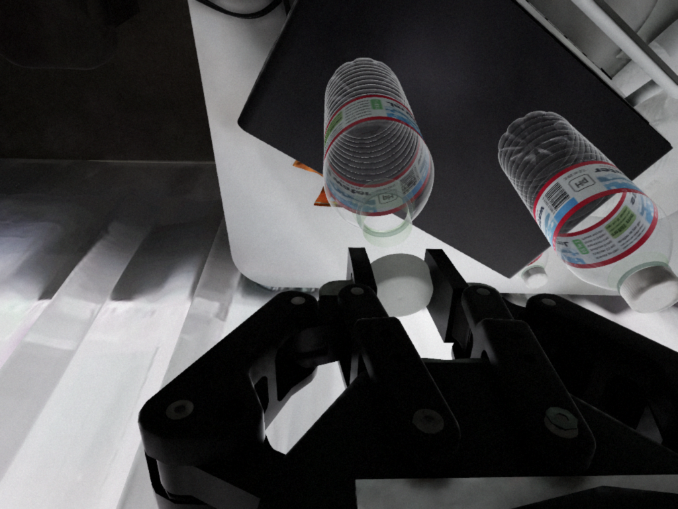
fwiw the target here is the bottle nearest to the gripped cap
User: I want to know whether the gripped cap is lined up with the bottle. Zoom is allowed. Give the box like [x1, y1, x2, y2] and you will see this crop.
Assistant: [310, 180, 490, 360]
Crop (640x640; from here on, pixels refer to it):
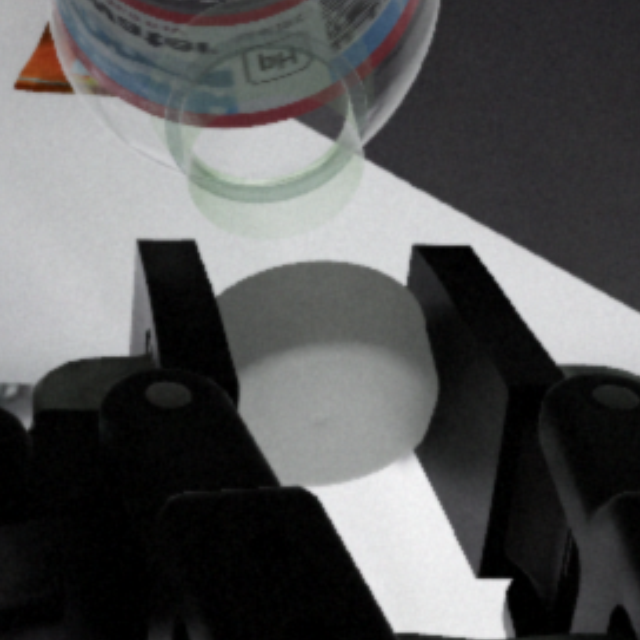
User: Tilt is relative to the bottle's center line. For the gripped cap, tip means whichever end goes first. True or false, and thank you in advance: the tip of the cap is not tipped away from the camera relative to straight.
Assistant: True
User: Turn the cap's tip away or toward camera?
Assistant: away
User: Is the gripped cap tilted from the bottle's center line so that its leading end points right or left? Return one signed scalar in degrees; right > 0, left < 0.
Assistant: 0
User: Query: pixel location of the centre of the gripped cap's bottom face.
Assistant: (305,344)
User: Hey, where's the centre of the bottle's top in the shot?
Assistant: (266,124)
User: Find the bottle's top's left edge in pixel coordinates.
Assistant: (166,142)
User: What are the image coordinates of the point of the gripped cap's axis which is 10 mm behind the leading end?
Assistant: (317,412)
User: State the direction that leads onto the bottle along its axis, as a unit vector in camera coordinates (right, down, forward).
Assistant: [-0.01, -0.64, 0.77]
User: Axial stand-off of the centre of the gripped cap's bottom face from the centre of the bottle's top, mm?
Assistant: 45.3 mm
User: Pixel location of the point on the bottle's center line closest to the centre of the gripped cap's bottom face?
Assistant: (304,346)
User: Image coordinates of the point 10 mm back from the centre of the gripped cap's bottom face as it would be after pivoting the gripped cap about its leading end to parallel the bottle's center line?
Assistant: (316,406)
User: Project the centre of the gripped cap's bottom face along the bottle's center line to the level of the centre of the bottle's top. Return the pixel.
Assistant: (266,122)
